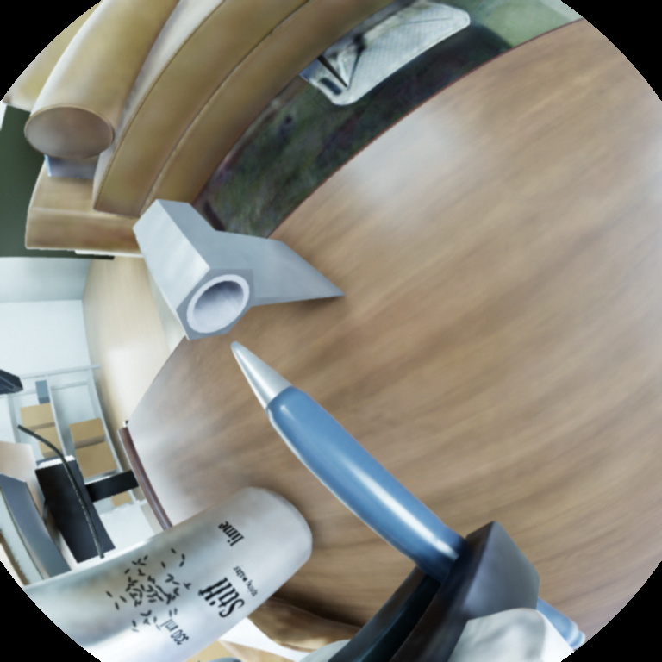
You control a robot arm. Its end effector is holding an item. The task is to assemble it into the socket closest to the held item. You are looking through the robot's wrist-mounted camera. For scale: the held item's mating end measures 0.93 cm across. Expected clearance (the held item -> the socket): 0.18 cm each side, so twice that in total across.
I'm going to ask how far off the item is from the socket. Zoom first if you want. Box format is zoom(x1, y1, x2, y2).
zoom(150, 230, 400, 480)
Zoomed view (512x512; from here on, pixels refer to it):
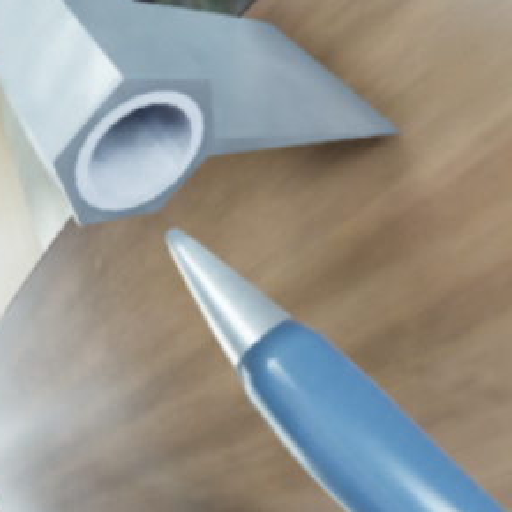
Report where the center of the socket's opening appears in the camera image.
[141, 153]
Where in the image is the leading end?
[169, 230]
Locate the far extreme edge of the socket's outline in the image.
[162, 182]
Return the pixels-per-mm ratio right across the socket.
9.3
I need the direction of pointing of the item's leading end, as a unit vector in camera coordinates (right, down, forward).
[-0.69, -0.68, 0.26]
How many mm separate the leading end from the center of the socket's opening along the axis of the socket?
9.4 mm
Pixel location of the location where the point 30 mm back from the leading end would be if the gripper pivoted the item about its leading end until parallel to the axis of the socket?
[375, 471]
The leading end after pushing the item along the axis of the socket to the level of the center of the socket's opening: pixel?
[125, 171]
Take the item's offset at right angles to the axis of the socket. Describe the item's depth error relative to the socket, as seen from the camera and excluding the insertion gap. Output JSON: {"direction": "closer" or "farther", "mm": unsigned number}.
{"direction": "farther", "mm": 0.7}
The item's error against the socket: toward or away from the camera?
Away
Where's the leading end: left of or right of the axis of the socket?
left
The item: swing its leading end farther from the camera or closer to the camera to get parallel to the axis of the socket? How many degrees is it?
farther, 5.7 degrees
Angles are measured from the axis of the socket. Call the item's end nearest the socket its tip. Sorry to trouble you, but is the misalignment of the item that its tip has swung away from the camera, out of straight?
No
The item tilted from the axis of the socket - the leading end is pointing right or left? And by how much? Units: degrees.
left, 1.1 degrees
